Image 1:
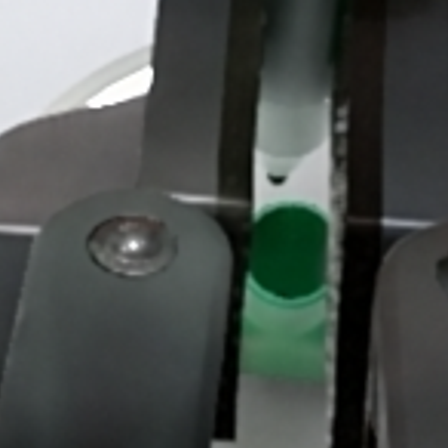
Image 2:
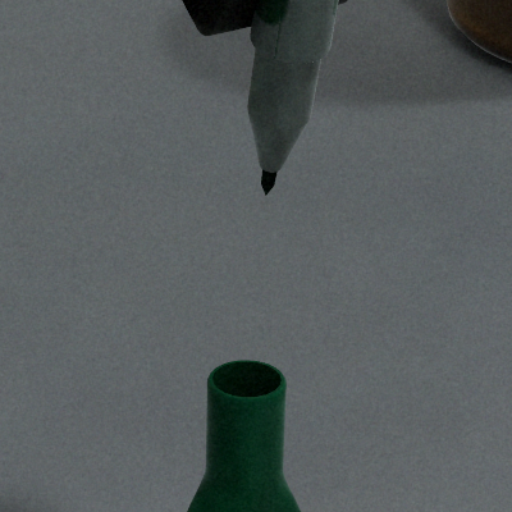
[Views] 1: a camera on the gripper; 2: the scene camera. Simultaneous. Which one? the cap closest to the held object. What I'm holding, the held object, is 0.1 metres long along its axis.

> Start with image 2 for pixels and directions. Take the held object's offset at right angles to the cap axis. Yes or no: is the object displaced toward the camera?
No
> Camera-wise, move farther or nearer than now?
Nearer
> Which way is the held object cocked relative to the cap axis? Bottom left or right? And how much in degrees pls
Left, 6 degrees
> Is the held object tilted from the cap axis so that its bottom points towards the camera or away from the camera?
Away
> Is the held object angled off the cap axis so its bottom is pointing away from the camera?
Yes
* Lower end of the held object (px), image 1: (275, 186)
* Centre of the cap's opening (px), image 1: (291, 251)
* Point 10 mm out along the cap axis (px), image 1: (295, 229)
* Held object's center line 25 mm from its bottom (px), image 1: (293, 49)
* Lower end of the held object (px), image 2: (265, 196)
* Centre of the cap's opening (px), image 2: (246, 379)
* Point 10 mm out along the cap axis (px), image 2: (248, 315)
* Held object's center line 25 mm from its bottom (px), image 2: (290, 40)
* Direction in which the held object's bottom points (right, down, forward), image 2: [-0.12, 0.77, 0.63]
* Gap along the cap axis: 27.3 mm
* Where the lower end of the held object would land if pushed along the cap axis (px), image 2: (260, 374)
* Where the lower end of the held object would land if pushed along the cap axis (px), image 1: (267, 252)
